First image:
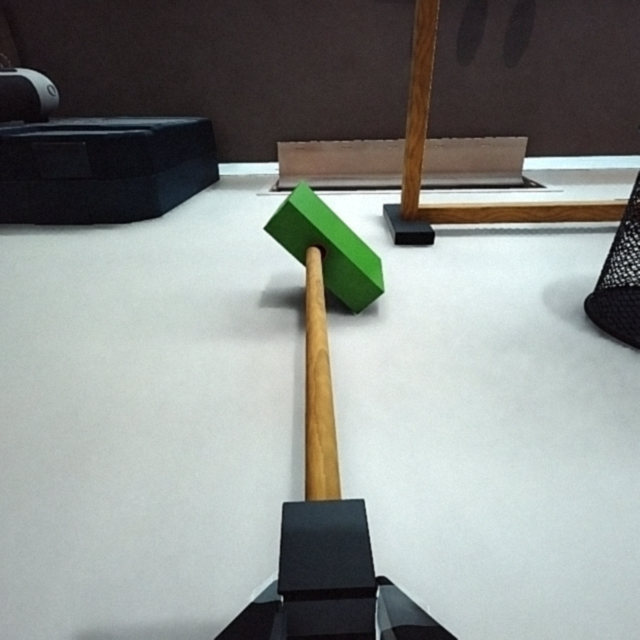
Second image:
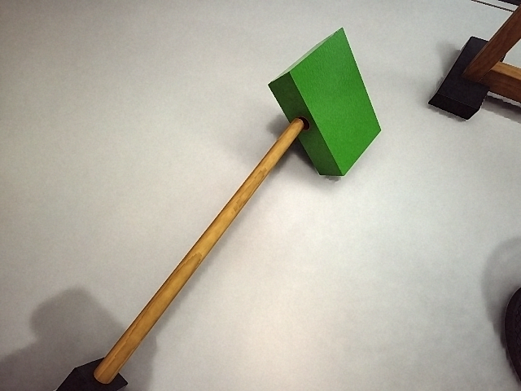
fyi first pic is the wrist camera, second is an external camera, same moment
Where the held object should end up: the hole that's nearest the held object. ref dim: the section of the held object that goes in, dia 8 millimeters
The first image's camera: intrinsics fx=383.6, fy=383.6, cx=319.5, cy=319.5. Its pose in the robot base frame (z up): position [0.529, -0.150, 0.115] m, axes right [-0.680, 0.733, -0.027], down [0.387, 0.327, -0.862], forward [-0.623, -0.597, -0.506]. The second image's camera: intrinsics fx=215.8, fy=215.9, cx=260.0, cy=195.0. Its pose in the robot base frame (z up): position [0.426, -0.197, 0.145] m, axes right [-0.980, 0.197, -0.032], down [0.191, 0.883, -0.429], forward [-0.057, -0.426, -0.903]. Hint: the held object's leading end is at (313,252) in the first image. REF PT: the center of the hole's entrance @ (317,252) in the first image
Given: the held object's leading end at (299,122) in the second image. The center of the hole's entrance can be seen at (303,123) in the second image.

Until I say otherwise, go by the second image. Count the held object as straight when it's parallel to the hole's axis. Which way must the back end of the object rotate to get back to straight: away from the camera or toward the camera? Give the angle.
Away from the camera, 3°
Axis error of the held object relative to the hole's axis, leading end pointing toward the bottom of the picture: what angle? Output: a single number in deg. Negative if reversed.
-7
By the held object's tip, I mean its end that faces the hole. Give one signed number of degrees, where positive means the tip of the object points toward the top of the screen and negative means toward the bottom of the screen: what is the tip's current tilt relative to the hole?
7
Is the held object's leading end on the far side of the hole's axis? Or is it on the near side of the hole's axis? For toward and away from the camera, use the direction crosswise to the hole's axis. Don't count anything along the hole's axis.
far side
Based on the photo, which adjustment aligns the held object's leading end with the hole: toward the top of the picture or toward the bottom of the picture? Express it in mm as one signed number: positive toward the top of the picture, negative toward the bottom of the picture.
-2.2
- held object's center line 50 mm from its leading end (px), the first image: (314,293)
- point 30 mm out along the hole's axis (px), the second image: (272,153)
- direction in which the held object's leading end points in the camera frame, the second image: [0.56, -0.76, 0.34]
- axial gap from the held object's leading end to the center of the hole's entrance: 0.7 mm
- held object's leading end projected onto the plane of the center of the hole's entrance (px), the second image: (300,121)
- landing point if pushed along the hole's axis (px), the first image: (313,252)
